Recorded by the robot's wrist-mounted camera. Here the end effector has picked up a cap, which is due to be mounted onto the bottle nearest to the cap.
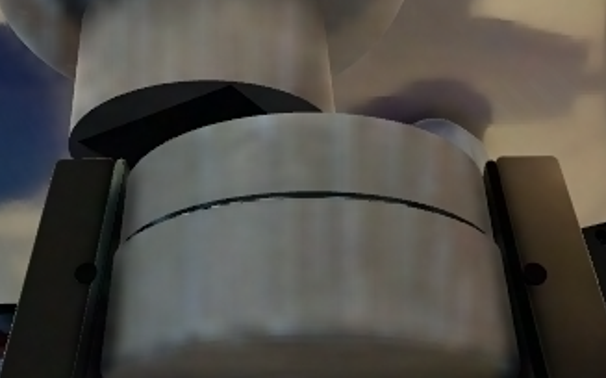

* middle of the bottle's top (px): (205,150)
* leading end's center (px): (303,201)
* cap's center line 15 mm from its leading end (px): (307,347)
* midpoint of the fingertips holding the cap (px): (305,205)
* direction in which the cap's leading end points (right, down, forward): [0.00, -0.79, 0.61]
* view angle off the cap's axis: 66.2°
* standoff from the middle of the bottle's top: 7.9 mm
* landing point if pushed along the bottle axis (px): (298,136)
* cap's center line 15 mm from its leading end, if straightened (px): (315,347)
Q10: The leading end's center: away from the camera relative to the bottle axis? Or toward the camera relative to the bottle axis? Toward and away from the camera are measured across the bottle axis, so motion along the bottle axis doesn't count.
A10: toward
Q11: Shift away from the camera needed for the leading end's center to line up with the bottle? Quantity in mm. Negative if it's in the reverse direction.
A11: 2.4
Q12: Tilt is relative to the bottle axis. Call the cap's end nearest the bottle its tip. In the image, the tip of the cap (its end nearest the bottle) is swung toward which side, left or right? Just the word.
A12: right
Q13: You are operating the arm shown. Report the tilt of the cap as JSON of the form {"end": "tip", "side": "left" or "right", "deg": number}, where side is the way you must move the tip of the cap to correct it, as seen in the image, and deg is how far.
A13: {"end": "tip", "side": "left", "deg": 3.1}
